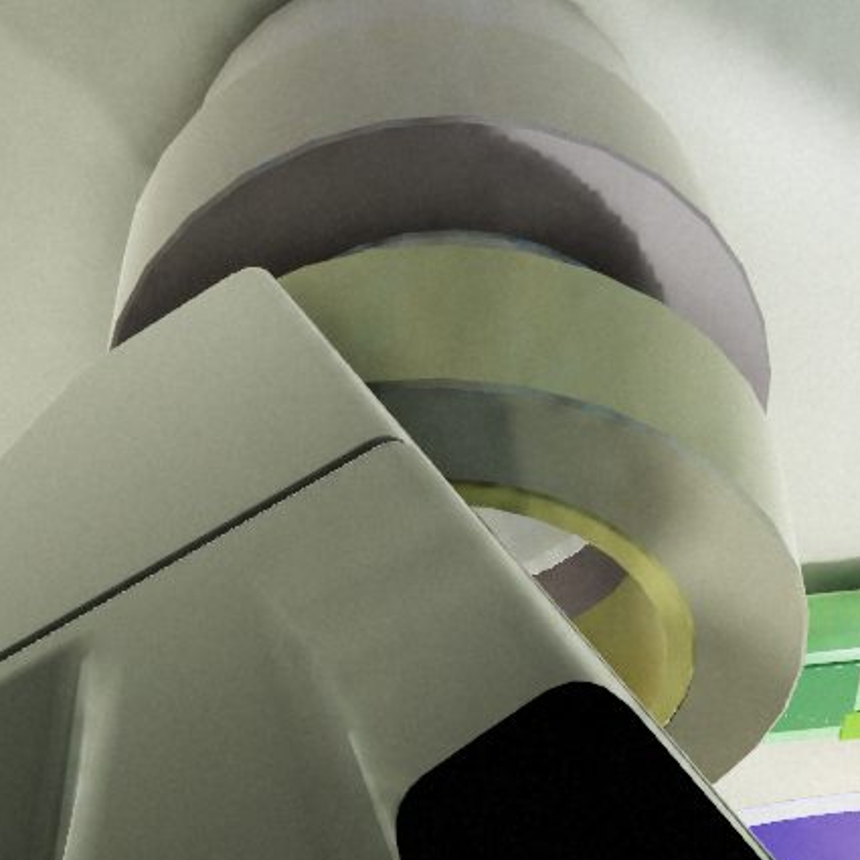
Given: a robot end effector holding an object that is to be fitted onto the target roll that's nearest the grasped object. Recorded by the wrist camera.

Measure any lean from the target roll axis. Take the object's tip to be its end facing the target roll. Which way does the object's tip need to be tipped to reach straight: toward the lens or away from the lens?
Away from the lens, by 4°.
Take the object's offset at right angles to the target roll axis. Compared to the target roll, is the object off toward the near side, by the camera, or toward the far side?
Toward the far side, 0.8 mm.
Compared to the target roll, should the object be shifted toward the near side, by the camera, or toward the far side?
Toward the near side, 0.8 mm.
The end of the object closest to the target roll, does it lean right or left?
It leans right.
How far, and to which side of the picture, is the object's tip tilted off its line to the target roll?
8° to the right
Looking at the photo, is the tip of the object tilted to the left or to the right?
To the right.
